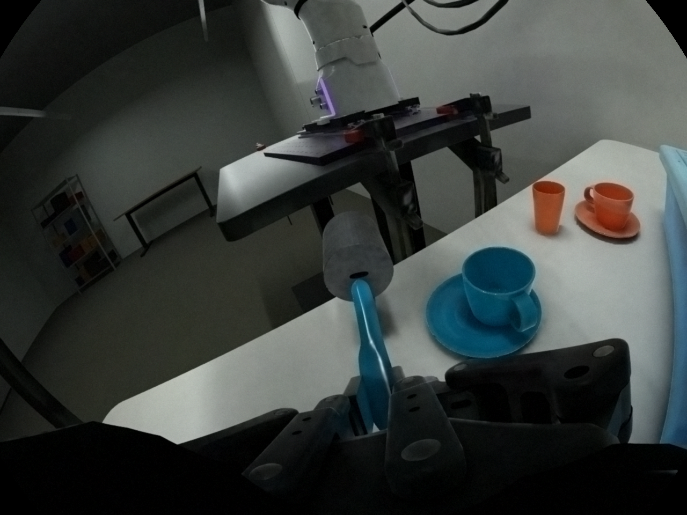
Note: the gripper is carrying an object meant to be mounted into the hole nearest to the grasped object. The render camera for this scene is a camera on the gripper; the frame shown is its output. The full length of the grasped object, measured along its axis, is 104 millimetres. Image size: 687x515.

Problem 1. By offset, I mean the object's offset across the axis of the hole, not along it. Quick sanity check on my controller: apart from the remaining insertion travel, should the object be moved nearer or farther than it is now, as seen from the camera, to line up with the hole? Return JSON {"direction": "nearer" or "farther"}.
{"direction": "farther"}
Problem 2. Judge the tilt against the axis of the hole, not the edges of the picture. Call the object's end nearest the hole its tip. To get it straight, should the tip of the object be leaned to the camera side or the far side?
Lean it 12° to the far side.
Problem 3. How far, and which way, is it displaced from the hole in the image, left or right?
1.2 mm left
